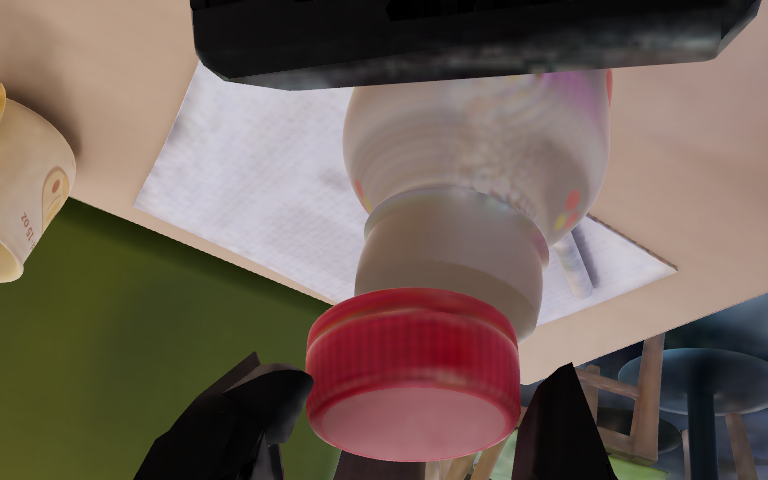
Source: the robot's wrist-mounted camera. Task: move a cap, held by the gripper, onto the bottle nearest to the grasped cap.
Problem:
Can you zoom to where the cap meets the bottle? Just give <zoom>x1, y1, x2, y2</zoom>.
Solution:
<zoom>230, 80, 630, 480</zoom>
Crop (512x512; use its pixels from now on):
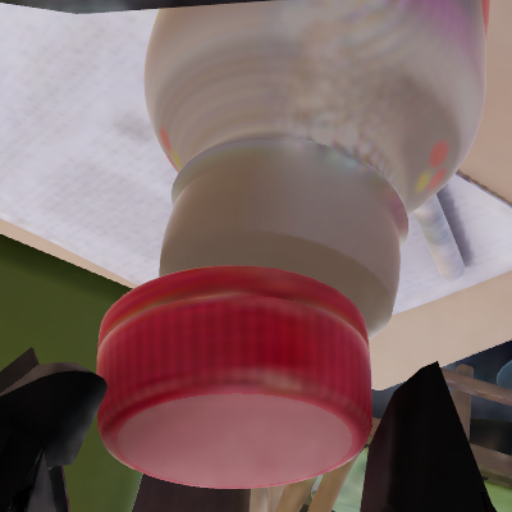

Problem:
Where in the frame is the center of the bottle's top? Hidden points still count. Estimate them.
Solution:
[272, 297]

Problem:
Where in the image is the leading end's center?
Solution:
[232, 337]

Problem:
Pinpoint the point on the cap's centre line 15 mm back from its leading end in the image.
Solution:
[233, 428]

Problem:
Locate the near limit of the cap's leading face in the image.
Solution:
[242, 263]

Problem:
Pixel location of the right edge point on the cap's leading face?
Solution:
[364, 341]

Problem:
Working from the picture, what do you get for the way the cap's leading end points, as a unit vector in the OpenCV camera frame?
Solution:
[0.01, -0.79, 0.61]

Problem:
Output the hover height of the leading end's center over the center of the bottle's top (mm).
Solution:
7.3 mm

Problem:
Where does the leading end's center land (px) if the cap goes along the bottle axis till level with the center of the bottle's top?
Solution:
[240, 296]

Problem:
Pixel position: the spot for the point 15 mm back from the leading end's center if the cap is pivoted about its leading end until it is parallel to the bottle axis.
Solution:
[214, 428]

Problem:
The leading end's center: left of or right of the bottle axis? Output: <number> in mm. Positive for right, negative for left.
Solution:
-5.1

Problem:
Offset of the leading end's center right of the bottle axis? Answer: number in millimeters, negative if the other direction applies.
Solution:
-5.1

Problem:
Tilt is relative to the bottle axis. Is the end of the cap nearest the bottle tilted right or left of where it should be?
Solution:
left

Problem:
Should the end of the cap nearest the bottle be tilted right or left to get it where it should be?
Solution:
right

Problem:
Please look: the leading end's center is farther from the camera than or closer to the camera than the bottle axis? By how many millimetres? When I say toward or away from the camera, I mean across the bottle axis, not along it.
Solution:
Farther, 2.0 mm

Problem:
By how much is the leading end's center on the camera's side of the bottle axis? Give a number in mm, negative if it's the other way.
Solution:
-2.0

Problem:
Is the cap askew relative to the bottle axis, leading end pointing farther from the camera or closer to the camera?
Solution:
Farther

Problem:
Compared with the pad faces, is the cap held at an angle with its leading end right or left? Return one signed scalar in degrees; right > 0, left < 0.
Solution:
0
